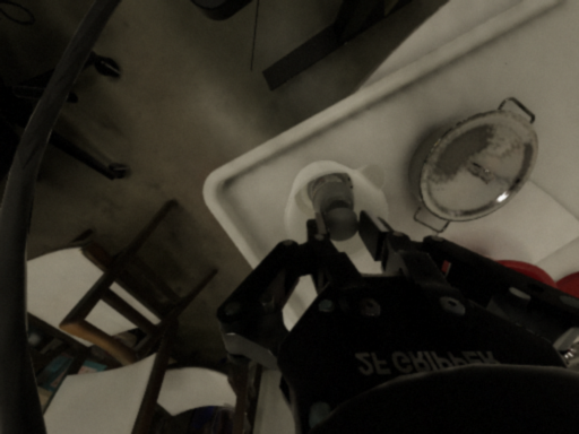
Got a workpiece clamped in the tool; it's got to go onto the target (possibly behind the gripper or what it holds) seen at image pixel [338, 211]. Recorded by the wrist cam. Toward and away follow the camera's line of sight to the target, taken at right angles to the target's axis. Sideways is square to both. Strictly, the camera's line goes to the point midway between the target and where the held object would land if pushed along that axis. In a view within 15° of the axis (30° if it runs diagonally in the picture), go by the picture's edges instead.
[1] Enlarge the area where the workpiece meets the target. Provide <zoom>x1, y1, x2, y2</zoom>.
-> <zoom>280, 140, 400, 260</zoom>
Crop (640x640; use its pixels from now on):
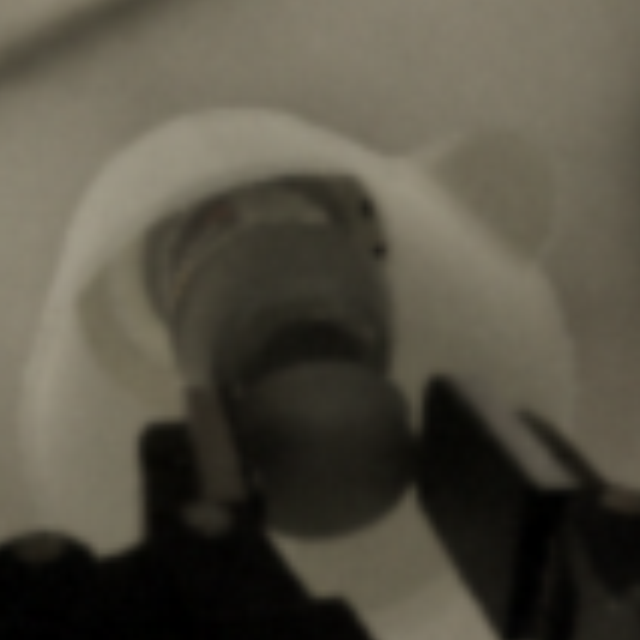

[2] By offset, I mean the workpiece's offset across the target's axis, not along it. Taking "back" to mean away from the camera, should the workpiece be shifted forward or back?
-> forward

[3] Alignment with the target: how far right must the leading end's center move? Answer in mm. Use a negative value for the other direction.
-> 3.4

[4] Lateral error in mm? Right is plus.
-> -3.4 mm

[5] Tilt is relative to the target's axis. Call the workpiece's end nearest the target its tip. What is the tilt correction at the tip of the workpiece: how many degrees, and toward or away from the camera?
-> 13° away from the camera

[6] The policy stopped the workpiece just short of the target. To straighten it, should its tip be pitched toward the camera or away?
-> Its tip should be pitched away from the camera.
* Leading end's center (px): x=313, y=439
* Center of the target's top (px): x=309, y=381
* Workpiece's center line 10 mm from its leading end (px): x=326, y=483
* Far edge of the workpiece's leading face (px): x=347, y=500
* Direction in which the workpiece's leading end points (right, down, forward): [0.00, -0.63, 0.78]
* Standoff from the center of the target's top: 9.2 mm
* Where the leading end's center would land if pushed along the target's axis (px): x=301, y=414
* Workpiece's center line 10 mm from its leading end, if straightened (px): x=327, y=468
